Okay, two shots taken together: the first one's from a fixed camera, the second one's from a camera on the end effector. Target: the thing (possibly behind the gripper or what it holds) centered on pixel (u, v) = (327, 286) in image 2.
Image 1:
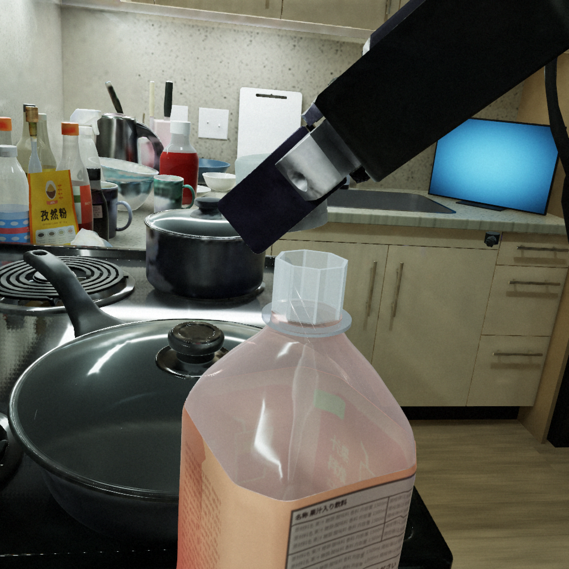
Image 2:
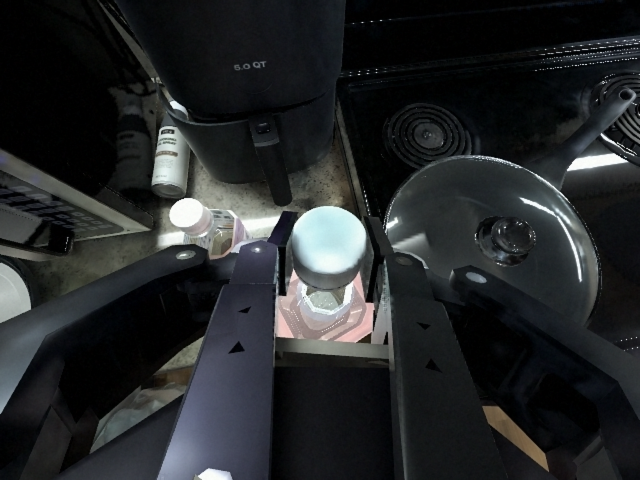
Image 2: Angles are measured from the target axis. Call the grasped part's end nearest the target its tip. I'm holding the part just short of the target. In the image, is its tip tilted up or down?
Down
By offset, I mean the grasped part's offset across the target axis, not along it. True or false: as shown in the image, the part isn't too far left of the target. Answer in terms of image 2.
False
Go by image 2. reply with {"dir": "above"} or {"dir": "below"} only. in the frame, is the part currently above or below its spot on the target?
{"dir": "above"}
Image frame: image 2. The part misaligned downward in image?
No
